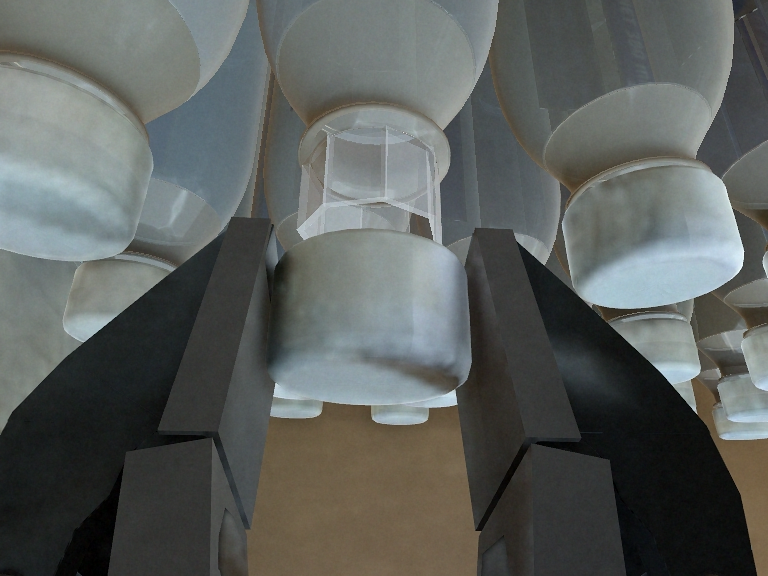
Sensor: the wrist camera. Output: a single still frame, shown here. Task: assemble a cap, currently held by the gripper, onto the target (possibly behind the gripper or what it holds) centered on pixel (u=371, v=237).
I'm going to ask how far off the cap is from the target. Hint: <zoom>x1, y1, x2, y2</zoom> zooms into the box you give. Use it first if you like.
<zoom>190, 60, 570, 440</zoom>
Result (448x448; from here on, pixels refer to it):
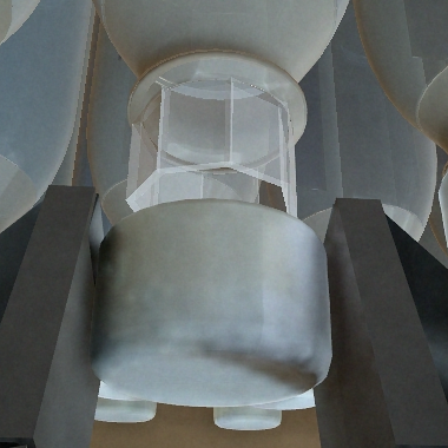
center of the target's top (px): (213, 209)
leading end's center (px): (213, 258)
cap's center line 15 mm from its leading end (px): (210, 358)
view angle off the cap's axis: 62.6°
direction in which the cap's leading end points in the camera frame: [0.01, -0.90, 0.44]
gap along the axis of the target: 0.97 cm
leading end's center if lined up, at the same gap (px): (212, 266)
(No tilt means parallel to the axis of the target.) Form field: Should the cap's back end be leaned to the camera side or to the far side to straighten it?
The back end should be leaned 3.0° to the far side.
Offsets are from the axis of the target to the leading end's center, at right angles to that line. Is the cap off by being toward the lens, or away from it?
Toward the lens, 2.8 mm.
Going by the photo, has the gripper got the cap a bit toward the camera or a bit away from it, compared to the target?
A bit toward the camera, 2.8 mm.
